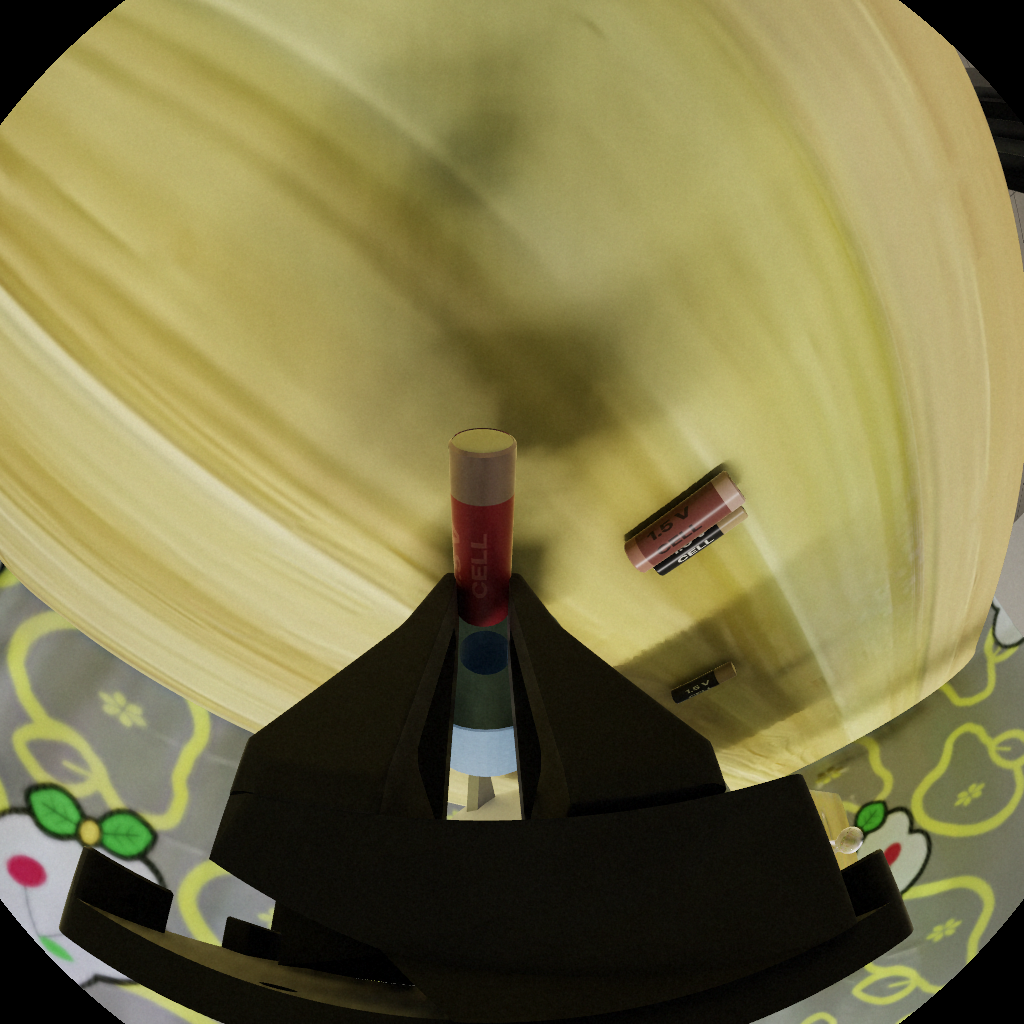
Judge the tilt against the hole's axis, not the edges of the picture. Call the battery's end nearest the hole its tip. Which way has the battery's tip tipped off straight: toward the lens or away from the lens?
Toward the lens, by 6°.
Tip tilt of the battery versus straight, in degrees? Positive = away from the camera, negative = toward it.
-6°
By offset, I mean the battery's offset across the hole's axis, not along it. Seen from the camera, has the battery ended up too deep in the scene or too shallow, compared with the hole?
Too shallow
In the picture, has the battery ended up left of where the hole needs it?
Yes
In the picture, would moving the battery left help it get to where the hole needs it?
No
